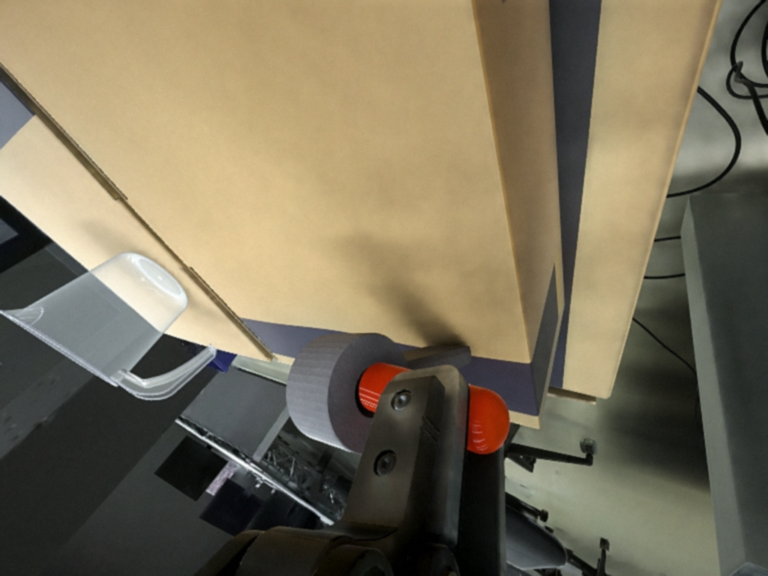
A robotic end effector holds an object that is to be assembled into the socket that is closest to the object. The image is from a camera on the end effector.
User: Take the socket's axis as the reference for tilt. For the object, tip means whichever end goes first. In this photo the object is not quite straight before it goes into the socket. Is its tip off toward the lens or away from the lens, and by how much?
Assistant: Away from the lens, 3.2°
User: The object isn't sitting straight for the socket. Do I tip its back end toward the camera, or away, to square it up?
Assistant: Away
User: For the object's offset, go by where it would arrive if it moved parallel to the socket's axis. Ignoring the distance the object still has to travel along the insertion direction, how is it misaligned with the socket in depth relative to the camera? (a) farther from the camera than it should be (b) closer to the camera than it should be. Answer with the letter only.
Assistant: b
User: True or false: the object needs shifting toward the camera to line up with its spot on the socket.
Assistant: False
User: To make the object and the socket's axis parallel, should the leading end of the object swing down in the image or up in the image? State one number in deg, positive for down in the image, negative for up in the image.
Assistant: 6.8
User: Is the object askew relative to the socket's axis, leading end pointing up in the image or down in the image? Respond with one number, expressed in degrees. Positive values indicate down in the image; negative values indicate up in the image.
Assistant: -6.8
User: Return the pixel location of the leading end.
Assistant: [376, 386]
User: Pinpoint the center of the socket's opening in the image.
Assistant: [374, 391]
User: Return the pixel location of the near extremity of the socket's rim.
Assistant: [355, 388]
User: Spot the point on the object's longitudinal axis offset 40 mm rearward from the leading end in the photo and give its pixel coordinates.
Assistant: [474, 417]
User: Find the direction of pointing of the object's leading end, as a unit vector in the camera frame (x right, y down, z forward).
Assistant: [-0.66, 0.01, 0.75]
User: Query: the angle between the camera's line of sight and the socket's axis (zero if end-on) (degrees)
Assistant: 44.8 deg
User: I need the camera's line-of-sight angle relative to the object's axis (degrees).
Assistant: 42.3 deg
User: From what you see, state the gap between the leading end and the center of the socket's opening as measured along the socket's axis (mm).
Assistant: 2.7 mm
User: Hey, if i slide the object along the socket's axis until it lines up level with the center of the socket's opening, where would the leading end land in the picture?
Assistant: [371, 385]
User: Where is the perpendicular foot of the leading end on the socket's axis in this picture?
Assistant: [379, 392]
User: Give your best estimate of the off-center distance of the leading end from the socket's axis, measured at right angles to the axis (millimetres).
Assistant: 2.4 mm
